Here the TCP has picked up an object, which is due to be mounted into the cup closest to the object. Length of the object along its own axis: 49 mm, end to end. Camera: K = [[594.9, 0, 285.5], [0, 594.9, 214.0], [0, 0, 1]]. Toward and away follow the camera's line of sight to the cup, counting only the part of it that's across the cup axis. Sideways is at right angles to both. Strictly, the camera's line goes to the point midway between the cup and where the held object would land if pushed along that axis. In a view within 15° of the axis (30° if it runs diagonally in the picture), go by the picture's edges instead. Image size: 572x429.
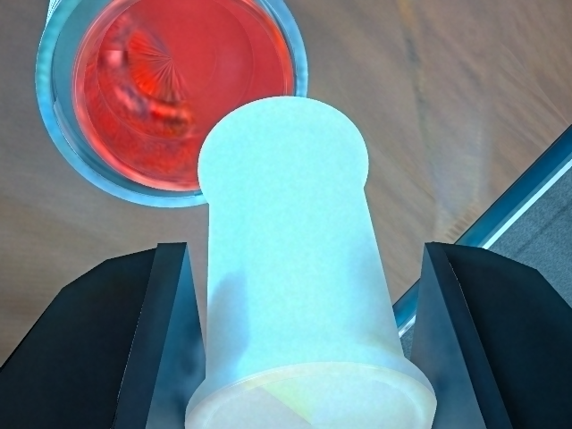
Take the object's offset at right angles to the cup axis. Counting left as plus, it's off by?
-9.6 mm
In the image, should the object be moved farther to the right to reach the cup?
No
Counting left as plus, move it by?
9.6 mm
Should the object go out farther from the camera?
No
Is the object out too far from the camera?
Yes
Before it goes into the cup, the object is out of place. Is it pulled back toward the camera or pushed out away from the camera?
Pushed out
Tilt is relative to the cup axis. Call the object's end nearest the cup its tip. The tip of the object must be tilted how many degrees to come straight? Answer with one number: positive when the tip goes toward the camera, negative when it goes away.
-6°
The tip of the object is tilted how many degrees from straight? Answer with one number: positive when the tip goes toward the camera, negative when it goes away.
+6°
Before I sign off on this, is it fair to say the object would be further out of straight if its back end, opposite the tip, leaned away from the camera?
Yes
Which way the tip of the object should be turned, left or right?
It should be turned to the left.
